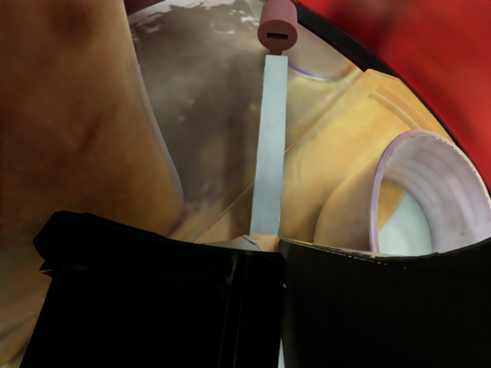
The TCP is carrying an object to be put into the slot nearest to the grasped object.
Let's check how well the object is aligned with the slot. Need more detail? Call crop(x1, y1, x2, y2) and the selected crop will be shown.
crop(220, 10, 330, 120)
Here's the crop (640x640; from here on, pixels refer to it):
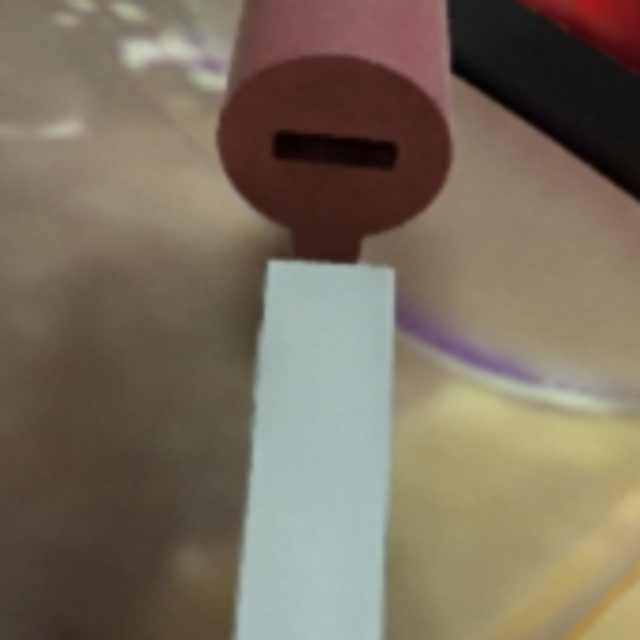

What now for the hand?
Swing the object's rear end 9.3° to the near side, pivoting on its leading end. Twist it 2.1° clockwise, as seen from its rear end. Shift the object 2 mm to the far side. Then guide it straight in.

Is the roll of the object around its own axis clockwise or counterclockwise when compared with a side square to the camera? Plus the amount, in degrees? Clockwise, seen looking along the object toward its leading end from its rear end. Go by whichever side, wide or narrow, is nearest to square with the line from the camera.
Counterclockwise, 0.4°
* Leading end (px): (328, 269)
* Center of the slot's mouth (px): (334, 150)
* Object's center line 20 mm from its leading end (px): (319, 440)
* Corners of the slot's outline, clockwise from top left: (273, 130), (398, 142), (394, 171), (271, 159)
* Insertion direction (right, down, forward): [0.13, -0.93, 0.35]
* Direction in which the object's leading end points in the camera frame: [0.10, -0.97, 0.20]

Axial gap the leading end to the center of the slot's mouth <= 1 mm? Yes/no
No
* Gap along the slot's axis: 25 mm
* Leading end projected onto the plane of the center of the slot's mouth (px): (339, 134)
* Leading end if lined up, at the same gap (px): (323, 287)
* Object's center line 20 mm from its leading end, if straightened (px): (316, 414)
